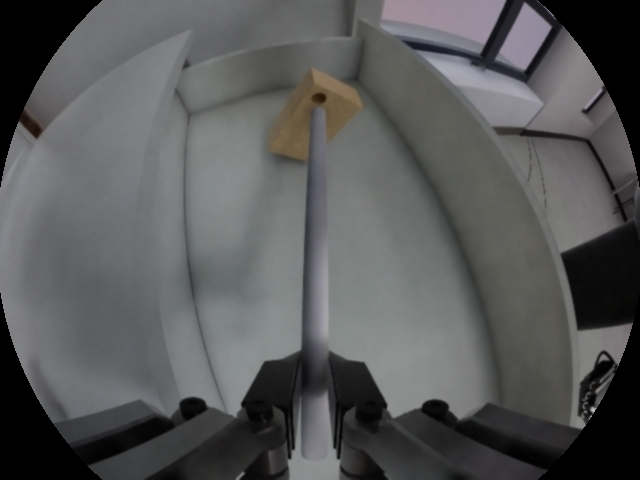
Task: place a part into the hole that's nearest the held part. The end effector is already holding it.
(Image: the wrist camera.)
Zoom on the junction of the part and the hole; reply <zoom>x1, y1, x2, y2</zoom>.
<zoom>260, 60, 360, 160</zoom>
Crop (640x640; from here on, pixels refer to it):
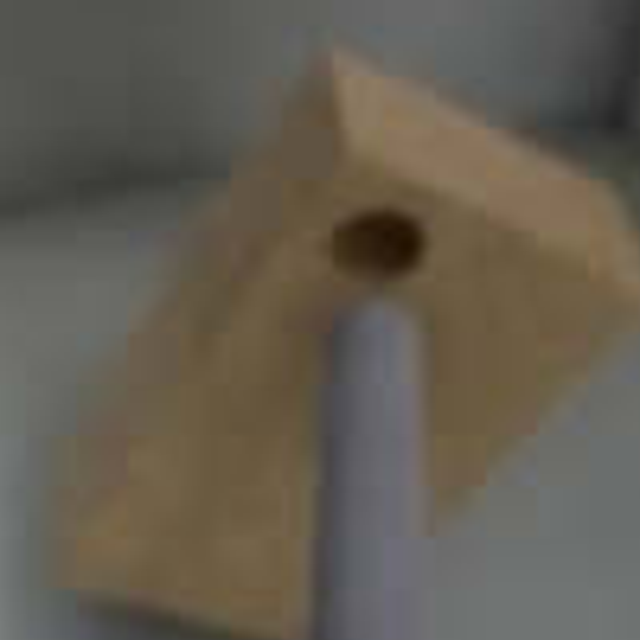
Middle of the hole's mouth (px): [377, 247]
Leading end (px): [372, 328]
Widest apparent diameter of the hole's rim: 97 px
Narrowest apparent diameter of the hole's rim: 74 px
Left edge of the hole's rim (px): [329, 256]
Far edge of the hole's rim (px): [385, 283]
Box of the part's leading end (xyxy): [329, 292, 416, 363]
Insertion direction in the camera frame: [-0.12, -0.94, 0.32]
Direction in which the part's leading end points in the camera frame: [0.00, -0.90, 0.44]
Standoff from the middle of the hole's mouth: 11.2 mm
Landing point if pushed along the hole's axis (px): [362, 278]
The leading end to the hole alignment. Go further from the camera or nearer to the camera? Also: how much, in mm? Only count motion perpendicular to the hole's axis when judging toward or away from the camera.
Nearer, 4.7 mm
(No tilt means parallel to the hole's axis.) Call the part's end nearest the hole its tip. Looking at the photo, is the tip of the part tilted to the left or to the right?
To the right.
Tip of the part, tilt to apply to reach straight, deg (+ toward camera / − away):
9°
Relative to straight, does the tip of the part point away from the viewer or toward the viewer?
away
